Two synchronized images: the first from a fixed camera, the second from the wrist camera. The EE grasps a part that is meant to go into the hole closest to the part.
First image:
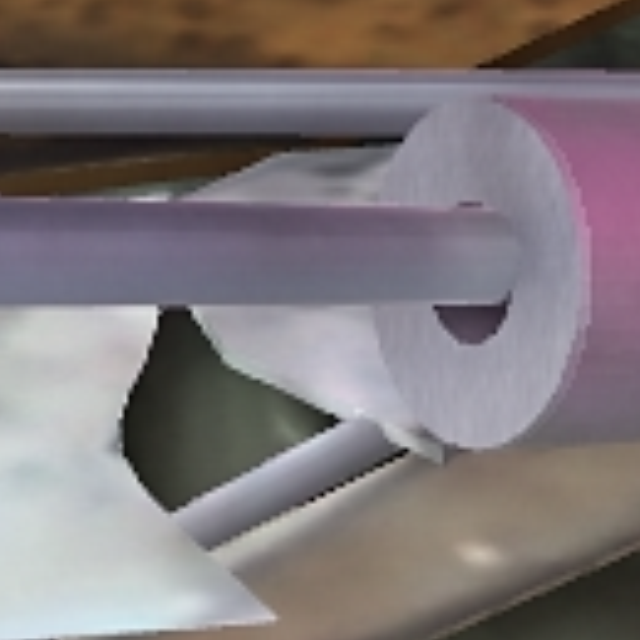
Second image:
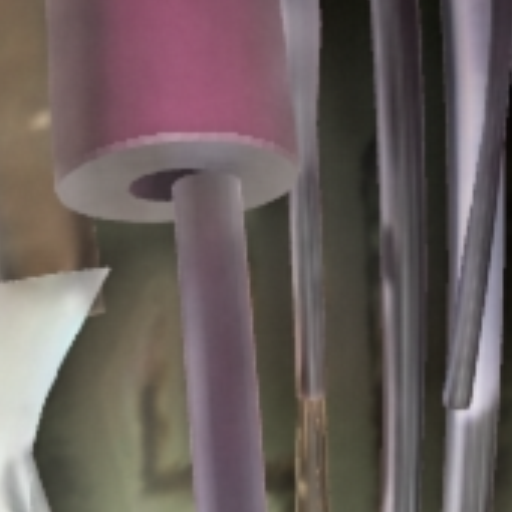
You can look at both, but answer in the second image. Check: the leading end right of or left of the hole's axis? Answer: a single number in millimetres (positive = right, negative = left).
2.0
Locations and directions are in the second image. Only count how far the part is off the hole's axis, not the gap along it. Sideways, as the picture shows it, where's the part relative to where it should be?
Too far right
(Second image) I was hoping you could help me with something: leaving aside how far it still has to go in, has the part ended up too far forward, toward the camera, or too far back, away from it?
forward
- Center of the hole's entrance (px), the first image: (469, 273)
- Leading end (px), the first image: (490, 256)
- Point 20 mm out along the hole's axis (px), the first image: (123, 280)
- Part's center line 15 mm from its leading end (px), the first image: (234, 256)
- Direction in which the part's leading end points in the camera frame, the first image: [0.79, -0.02, 0.61]
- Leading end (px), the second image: (206, 183)
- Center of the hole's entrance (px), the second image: (178, 185)
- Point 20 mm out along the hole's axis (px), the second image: (198, 445)
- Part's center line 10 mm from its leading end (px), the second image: (217, 313)
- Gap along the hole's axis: 0.8 mm
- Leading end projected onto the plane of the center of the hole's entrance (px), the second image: (205, 173)
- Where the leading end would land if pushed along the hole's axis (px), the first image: (503, 255)
